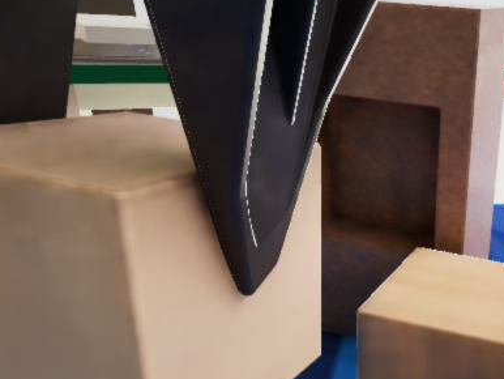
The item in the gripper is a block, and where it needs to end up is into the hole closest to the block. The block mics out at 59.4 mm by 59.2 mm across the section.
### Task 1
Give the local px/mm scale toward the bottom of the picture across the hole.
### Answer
2.5

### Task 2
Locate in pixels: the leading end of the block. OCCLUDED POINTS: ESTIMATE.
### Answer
(227, 236)

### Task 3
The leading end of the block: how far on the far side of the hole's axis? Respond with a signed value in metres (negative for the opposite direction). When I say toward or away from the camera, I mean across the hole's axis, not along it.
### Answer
-0.009

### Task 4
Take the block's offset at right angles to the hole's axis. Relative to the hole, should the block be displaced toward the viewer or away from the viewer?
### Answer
Away from the viewer

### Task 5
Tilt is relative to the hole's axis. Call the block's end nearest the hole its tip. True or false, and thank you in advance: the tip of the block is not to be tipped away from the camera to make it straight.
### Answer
True

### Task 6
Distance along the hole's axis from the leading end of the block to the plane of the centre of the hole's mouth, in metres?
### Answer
0.095 m

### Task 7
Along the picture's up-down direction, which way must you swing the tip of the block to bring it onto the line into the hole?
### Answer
Upward

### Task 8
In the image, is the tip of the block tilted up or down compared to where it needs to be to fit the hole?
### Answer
down

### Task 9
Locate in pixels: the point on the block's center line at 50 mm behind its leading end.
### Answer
(64, 303)

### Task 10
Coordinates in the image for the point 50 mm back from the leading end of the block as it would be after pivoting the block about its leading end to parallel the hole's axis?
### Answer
(69, 320)

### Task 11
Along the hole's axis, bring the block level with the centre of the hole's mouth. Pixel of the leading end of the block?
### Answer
(377, 157)

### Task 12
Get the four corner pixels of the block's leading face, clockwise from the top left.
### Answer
(127, 110), (322, 142), (322, 355), (154, 310)

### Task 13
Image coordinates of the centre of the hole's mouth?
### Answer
(366, 176)
